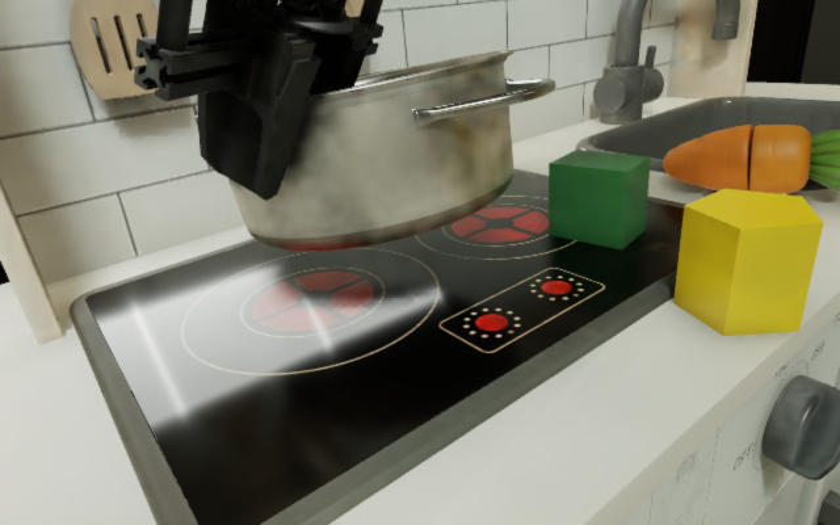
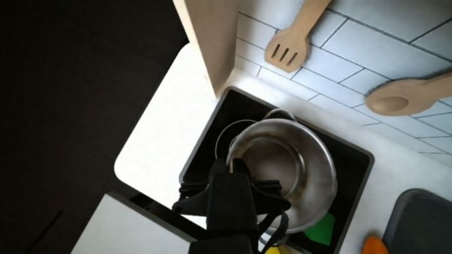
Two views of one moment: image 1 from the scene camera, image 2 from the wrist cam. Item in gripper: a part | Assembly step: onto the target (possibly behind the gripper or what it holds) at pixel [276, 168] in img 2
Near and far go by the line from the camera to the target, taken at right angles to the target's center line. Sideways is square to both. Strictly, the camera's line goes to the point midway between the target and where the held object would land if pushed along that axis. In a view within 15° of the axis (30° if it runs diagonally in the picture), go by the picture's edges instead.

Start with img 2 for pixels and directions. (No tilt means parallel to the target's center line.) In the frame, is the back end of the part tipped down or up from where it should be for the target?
up

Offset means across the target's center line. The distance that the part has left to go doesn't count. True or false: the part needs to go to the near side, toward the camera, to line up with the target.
False
